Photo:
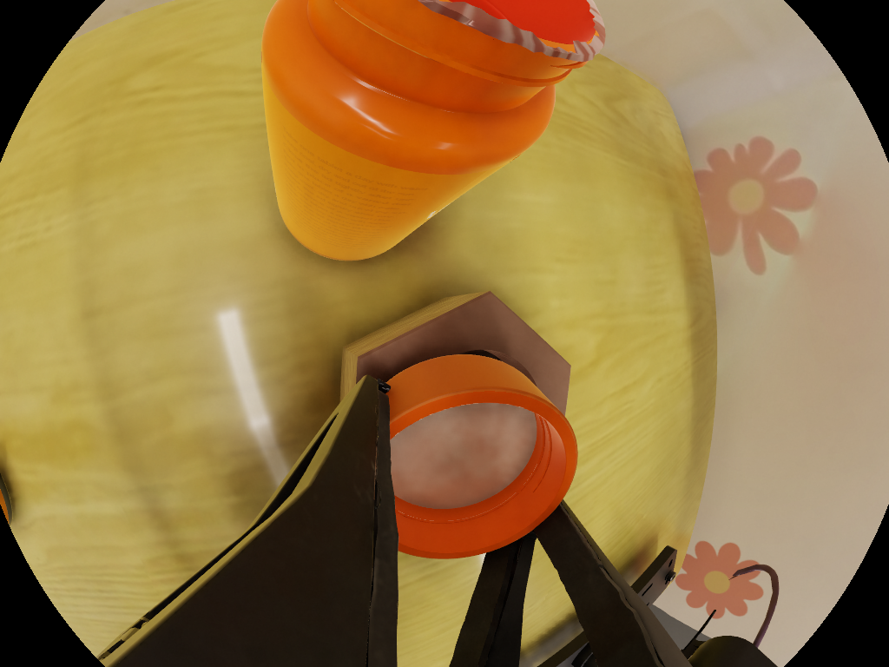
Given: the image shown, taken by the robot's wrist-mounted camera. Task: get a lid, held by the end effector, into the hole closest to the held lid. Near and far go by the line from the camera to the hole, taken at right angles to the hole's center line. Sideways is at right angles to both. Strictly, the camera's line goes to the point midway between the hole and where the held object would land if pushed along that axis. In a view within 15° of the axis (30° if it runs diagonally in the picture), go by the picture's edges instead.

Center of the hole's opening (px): (478, 433)
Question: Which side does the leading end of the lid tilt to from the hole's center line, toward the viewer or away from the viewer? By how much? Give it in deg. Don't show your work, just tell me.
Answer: Away, 2°
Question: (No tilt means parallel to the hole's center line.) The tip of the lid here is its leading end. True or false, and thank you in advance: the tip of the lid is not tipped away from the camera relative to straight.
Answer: False
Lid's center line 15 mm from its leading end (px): (467, 482)
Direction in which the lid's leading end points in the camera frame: [-0.16, -0.29, 0.94]
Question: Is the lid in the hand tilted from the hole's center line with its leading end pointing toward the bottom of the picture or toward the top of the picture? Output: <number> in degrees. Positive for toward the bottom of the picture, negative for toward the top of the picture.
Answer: -20
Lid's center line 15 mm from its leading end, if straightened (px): (484, 465)
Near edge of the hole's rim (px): (414, 388)
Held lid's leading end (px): (454, 443)
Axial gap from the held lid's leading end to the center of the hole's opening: 10.5 mm
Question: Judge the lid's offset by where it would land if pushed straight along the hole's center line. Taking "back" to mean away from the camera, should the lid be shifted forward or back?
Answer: back
